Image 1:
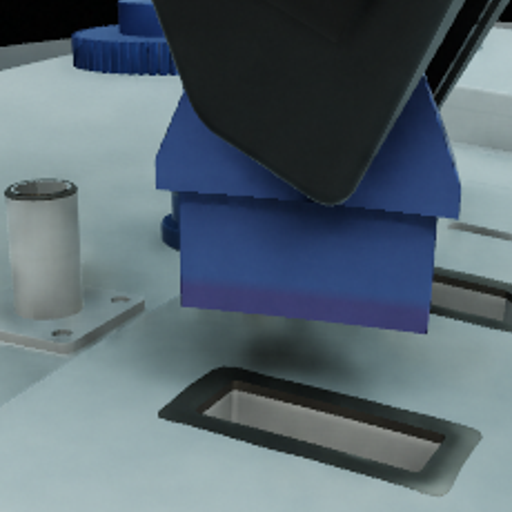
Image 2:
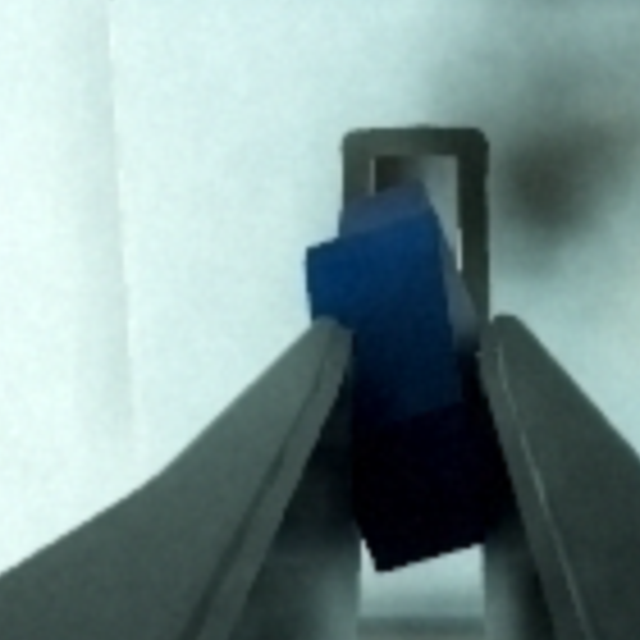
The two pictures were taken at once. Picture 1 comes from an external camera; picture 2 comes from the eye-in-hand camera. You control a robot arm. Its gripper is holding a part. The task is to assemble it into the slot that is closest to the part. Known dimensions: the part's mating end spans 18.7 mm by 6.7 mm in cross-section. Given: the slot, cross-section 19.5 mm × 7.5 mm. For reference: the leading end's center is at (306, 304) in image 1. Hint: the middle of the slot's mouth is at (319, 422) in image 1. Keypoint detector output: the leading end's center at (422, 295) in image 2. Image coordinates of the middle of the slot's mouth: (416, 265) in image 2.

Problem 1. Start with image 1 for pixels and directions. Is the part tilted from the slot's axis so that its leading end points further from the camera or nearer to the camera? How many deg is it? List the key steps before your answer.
Leading end at (306, 304)
10 mm back along its center line: (313, 180)
If it were straight, that would be at (311, 179)
The difference has a component of 0.7 px nearer to the camera
At about 3.17 px/mm, that's 0.7 / 3.17 = 0.2 mm
Its rear end leans asin(0.2 / 10) = 1° that way, so its leading end points further from the camera
Final answer: Further, 1°
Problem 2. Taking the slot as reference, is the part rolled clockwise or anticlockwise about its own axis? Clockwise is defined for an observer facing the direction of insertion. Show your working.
Across its leading end, its midline runs from (187, 293) to (426, 318)
Matched to the slot, that would run from (200, 281) to (421, 332)
So it's rolled about 19° anticlockwise
Final answer: Anticlockwise
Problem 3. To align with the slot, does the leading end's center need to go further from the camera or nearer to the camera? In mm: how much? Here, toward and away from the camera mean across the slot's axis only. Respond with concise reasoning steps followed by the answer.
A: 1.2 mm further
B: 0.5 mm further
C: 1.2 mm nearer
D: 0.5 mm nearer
Image 1: leading end at (306, 304), slot at (319, 422)
Image 2: leading end at (422, 295), slot at (416, 265)
Let g be the gap along the axis, d the offset away from image 1's camera, and s the offset to the right in image 1
s ≈ -1.6 mm
In image 1 it looks 9.0 mm out along the axis: 0.9 g + 0.44 d = 9.0
In image 2 it looks 0.5 mm across the axis (right is positive): 0.93 d + 0.38 s = 0.5
Solving: g = 9.4 mm, d = 1.2 mm
Final answer: C
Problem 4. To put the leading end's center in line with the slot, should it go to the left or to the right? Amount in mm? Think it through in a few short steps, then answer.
Leading end at (306, 304), slot at (319, 422)
Gap along the axis ≈ 9.5 mm
Pushed straight in, it lands at (300, 414)
Its miss has a component of 19.6 px to the left
Scale that way ≈ 12.38 px/mm
Offset = 19.6 / 12.38 = 1.6 mm
Final answer: Right, 1.6 mm
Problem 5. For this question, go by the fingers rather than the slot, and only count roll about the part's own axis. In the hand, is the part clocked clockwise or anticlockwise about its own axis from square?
Anticlockwise
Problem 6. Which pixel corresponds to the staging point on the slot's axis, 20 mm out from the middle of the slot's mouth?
(333, 177)
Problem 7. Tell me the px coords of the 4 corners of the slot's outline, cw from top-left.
(191, 411), (232, 379), (448, 435), (419, 474)
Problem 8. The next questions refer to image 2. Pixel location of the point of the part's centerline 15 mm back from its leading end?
(421, 397)
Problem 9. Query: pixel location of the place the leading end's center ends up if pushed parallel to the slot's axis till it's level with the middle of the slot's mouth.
(421, 244)
